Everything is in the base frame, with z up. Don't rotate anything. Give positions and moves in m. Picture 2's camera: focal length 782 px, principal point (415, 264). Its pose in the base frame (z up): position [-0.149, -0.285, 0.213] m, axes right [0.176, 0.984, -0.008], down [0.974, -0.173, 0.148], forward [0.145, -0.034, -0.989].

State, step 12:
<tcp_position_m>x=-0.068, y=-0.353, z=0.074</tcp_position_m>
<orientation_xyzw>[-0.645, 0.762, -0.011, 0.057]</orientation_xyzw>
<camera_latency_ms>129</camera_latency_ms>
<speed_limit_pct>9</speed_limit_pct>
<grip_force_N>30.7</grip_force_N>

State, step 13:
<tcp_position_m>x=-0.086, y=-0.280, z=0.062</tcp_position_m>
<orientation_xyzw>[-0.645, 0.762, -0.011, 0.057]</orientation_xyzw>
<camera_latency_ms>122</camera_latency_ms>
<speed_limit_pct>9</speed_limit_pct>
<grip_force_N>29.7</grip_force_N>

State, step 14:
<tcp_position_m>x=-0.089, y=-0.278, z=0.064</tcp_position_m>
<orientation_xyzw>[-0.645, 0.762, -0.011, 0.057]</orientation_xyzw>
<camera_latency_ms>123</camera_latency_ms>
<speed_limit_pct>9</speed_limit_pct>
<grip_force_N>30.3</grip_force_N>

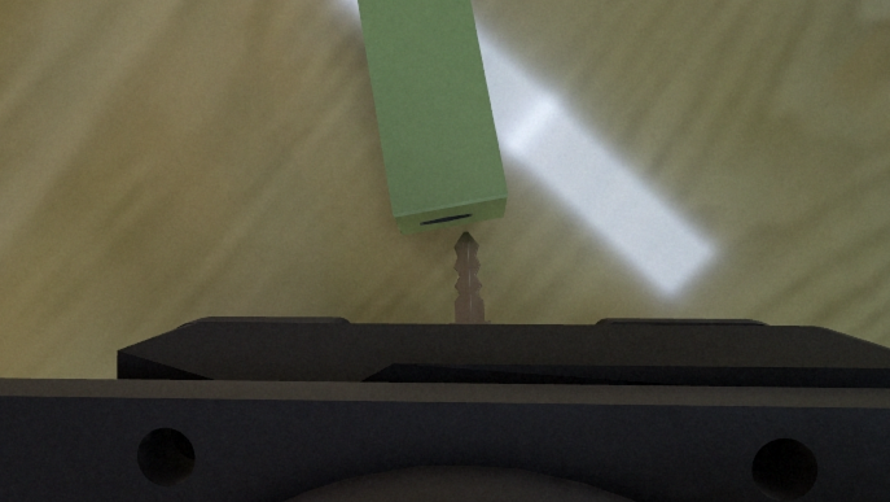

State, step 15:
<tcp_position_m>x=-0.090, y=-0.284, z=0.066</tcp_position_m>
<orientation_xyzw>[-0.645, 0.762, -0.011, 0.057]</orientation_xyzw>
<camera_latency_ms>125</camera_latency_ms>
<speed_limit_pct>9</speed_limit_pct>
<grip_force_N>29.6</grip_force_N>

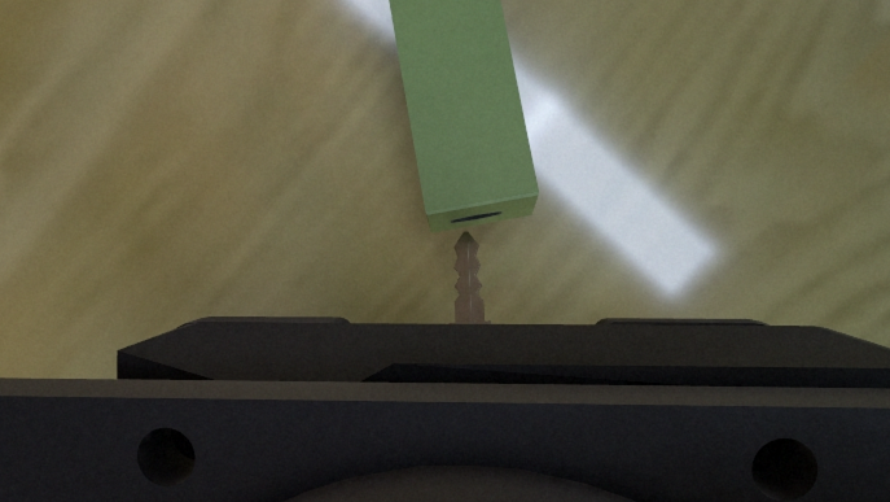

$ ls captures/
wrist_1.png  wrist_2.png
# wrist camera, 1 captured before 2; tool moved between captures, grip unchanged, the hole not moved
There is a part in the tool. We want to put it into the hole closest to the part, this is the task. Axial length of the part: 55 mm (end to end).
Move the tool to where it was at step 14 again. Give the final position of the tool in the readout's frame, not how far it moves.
x=-0.089, y=-0.278, z=0.064
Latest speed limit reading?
9%
